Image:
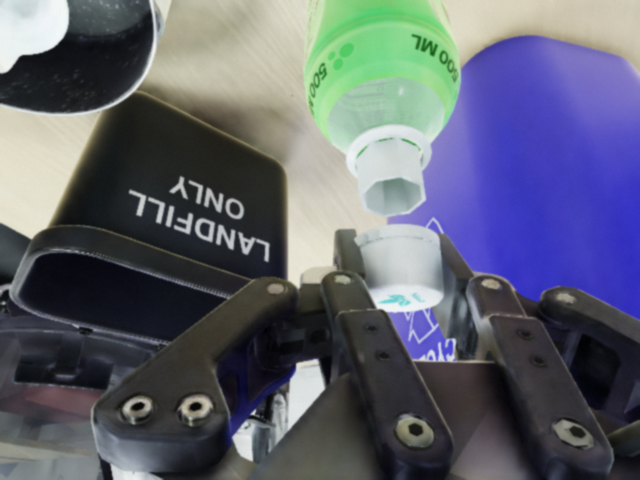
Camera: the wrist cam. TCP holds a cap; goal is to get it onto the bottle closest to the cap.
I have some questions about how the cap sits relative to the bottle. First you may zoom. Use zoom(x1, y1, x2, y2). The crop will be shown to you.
zoom(280, 150, 480, 350)
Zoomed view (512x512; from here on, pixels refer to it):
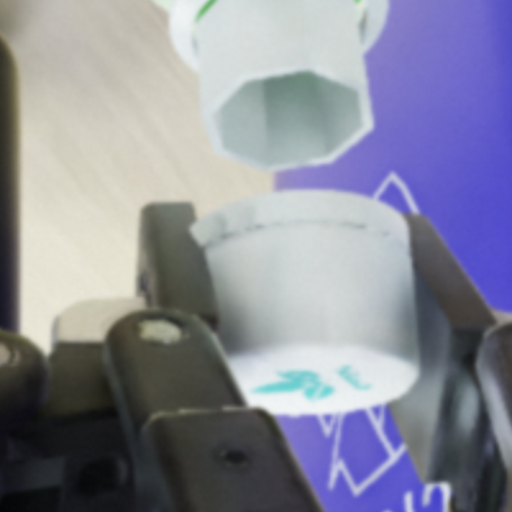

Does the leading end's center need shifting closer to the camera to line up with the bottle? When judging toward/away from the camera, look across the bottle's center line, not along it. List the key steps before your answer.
Leading end at [294, 237], bottle at [287, 121]
Gap along the axis ≈ 16.4 mm
Pushed straight on, it lands at [285, 140]
Its miss has a component of 19.0 px farther from the camera
Scale that way ≈ 4.32 px/mm
Offset = 19.0 / 4.32 = 4.4 mm
Final answer: yes

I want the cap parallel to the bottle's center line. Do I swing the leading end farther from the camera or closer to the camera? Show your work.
Leading end at [294, 237]
20 mm back along its center line: [303, 379]
If it were straight, that would be at [307, 371]
The difference has a component of 9.6 px farther from the camera
At about 3.45 px/mm, that's 9.6 / 3.45 = 2.8 mm
Its tail end leans asin(2.8 / 20) = 8° that way, so its leading end points closer to the camera
Final answer: farther

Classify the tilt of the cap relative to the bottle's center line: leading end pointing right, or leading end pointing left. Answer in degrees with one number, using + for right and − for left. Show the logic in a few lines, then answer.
Leading end at [294, 237]
20 mm back along its center line: [303, 379]
If it were straight, that would be at [307, 371]
The difference has a component of 5.4 px left
At about 7.99 px/mm, that's 5.4 / 7.99 = 0.7 mm
Its tail end leans asin(0.7 / 20) = 2° that way, so its leading end points right
Final answer: 2
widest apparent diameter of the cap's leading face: 222 px
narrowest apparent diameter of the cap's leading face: 90 px
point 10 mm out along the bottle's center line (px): [293, 179]
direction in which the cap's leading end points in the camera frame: [0.01, -0.91, 0.42]
